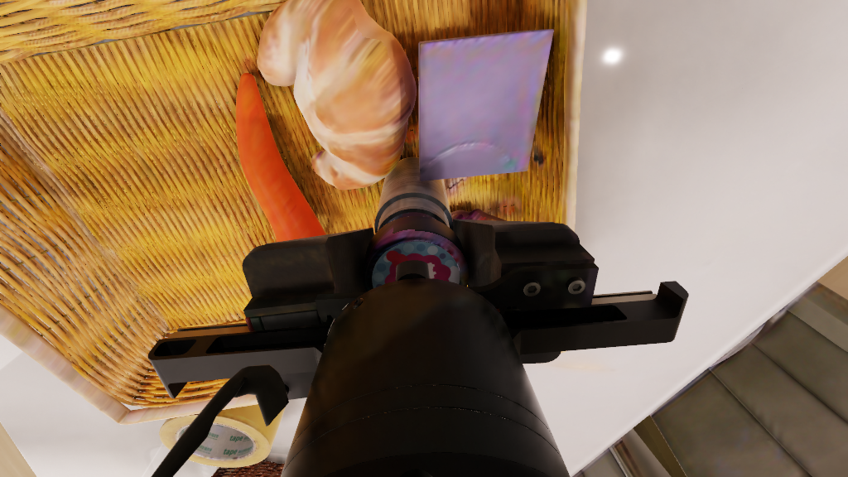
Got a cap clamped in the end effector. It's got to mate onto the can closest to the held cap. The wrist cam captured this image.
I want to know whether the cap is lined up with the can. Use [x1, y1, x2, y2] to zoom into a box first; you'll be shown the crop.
[350, 180, 490, 320]
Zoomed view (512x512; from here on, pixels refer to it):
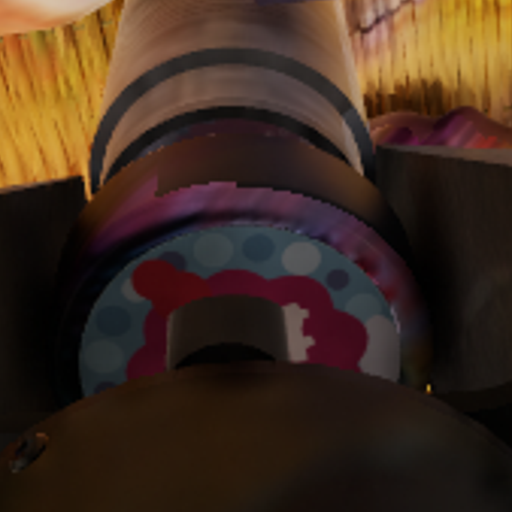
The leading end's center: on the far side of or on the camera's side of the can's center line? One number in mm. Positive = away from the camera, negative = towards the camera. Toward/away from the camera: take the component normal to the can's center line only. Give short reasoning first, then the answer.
Leading end at (237, 297), can at (232, 229)
Gap along the axis ≈ 12.3 mm
Pushed straight on, it lands at (237, 247)
Its miss has a component of 18.0 px away from the camera
Scale that way ≈ 5.75 px/mm
Offset = 18.0 / 5.75 = 3.1 mm
Final answer: 3.1
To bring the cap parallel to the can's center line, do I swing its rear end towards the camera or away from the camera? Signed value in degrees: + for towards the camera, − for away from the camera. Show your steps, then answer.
Leading end at (237, 297)
10 mm back along its center line: (239, 336)
If it were straight, that would be at (237, 342)
The difference has a component of 5.8 px towards the camera
At about 6.08 px/mm, that's 5.8 / 6.08 = 1.0 mm
Its rear end leans asin(1.0 / 10) = 6° that way, so its leading end points away from the camera
Final answer: -6
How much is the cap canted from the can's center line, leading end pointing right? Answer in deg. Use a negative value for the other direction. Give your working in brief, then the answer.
Leading end at (237, 297)
10 mm back along its center line: (239, 336)
If it were straight, that would be at (237, 342)
The difference has a component of 1.8 px right
At about 7.7 px/mm, that's 1.8 / 7.7 = 0.2 mm
Its rear end leans asin(0.2 / 10) = 1° that way, so its leading end points left
Final answer: -1
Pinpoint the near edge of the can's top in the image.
(232, 104)
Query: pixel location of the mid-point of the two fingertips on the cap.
(231, 178)
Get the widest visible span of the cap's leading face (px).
360 px
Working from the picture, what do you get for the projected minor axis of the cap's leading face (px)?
309 px
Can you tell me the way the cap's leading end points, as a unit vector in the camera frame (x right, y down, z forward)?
[-0.05, -0.45, 0.89]
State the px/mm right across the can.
6.9
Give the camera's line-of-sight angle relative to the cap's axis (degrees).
31 degrees
